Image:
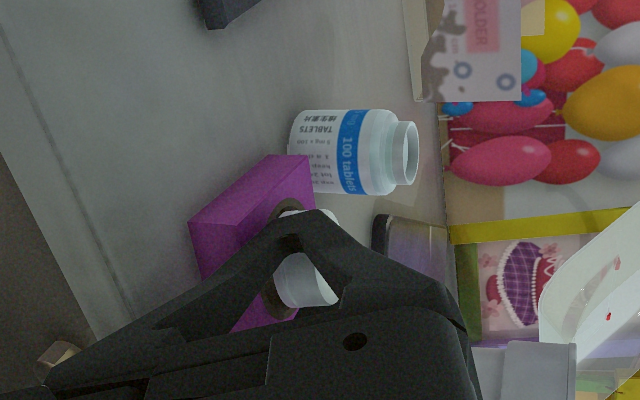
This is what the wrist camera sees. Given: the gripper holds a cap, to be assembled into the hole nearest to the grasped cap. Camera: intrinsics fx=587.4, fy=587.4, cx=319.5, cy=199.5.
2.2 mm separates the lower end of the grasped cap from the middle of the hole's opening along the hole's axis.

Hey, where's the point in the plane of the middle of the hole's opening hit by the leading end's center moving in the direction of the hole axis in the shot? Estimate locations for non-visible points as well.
(284, 258)
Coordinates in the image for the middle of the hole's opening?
(288, 258)
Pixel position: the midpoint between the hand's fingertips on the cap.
(312, 261)
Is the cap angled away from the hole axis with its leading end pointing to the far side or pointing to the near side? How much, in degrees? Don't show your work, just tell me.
1.9° to the near side
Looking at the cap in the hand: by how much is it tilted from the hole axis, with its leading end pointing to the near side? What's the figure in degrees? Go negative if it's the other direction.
1.9
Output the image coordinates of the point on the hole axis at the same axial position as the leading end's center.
(294, 258)
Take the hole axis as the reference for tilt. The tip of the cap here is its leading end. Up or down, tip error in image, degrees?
Down 7.9°
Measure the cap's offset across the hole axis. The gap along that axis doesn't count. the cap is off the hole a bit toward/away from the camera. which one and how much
toward, 2.1 mm
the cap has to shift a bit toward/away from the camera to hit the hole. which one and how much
away, 2.1 mm
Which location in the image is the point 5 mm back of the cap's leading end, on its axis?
(307, 258)
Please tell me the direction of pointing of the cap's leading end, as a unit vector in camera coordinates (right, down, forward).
[-0.94, 0.09, 0.34]
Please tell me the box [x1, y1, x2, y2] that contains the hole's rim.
[262, 205, 309, 311]
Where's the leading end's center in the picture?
(291, 259)
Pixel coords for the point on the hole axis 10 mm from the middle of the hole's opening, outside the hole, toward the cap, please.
(319, 261)
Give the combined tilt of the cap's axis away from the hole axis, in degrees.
8.1
